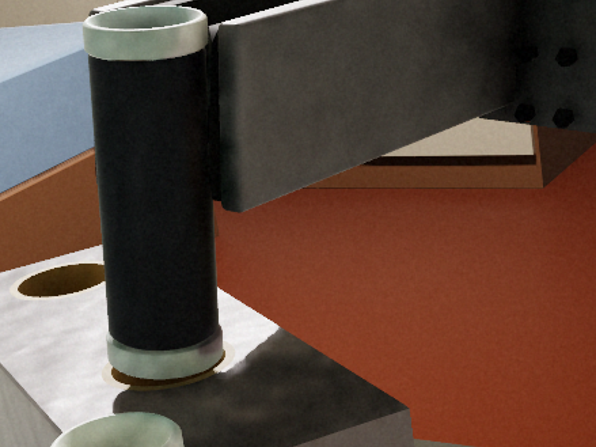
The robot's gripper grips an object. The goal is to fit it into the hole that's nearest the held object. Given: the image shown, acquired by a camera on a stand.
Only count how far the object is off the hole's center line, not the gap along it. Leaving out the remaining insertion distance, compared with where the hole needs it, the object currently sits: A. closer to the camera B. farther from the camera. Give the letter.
A
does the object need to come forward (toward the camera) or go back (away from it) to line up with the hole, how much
back, 8 mm
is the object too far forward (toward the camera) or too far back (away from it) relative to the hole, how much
too far forward, 8 mm
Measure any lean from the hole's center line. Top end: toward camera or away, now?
toward
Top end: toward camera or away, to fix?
away
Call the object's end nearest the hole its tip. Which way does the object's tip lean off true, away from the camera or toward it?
Away
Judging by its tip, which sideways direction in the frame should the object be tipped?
Right
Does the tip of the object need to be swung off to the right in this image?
Yes.
